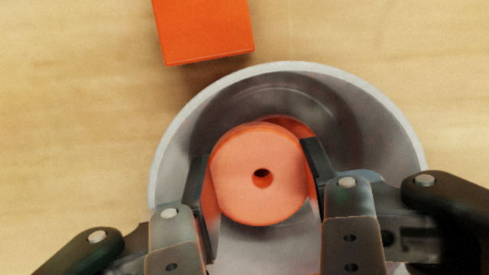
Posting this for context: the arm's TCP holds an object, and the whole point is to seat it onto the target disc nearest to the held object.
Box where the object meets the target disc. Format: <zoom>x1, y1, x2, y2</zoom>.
<zoom>120, 0, 390, 270</zoom>
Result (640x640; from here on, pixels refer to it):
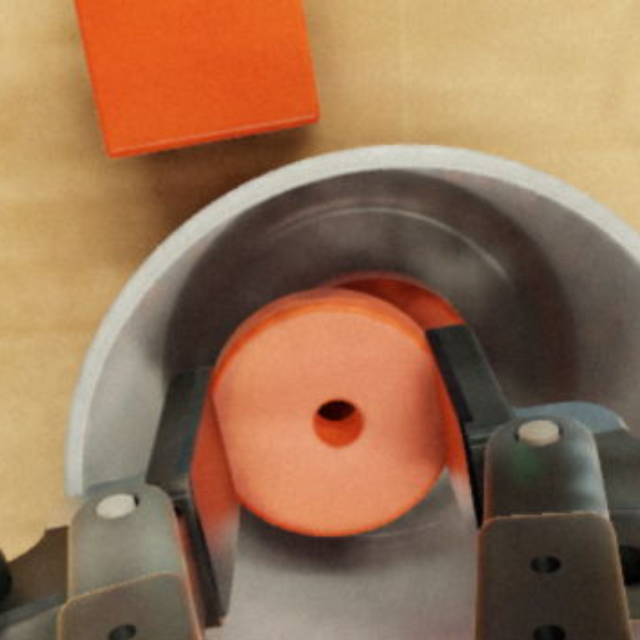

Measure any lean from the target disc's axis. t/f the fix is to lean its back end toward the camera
true

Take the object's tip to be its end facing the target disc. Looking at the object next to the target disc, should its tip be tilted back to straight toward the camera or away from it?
Its tip should be tilted back away from the camera.

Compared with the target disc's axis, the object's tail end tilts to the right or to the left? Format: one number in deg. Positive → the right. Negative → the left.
-1

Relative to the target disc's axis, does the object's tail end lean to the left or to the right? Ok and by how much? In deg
1 degree left

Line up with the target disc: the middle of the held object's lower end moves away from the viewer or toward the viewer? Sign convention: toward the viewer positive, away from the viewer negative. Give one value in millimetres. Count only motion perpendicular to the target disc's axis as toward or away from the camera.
-4

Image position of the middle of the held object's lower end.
x=328, y=401

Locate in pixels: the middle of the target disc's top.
x=374, y=386

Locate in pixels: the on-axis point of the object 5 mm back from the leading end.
x=329, y=413

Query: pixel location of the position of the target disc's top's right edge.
x=483, y=365

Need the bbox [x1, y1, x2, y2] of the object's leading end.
[209, 287, 446, 508]

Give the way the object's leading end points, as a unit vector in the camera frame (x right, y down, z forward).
[0.00, -0.29, 0.96]

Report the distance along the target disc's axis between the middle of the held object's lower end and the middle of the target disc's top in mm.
14 mm

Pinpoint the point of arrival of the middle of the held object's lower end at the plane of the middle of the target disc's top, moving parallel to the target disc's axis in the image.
x=325, y=376
